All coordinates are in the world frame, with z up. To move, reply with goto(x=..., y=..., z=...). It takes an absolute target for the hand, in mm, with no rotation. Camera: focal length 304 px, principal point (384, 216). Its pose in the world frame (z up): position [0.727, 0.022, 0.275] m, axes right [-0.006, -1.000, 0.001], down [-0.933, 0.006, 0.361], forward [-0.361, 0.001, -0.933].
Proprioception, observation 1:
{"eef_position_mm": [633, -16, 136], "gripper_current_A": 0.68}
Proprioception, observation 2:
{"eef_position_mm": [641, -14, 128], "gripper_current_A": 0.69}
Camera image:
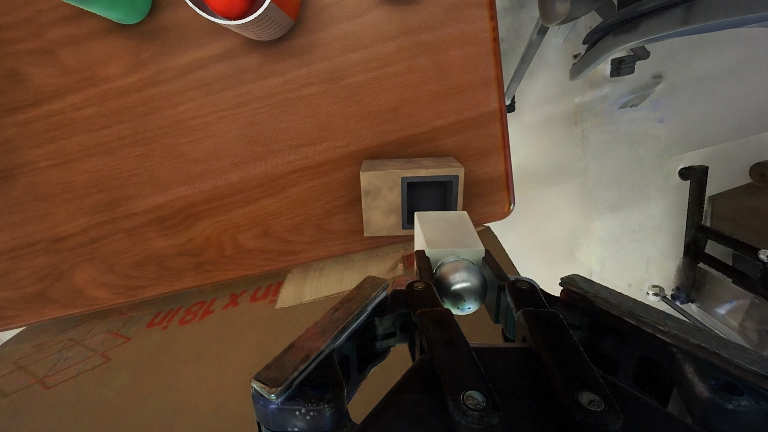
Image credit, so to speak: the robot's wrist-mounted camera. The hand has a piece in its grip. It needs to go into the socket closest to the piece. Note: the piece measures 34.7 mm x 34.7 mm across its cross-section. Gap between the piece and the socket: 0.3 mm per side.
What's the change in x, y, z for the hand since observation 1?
[8, 2, -8]
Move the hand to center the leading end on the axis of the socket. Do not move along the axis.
goto(x=652, y=-11, z=128)
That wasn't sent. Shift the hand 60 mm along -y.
goto(x=641, y=-74, z=128)
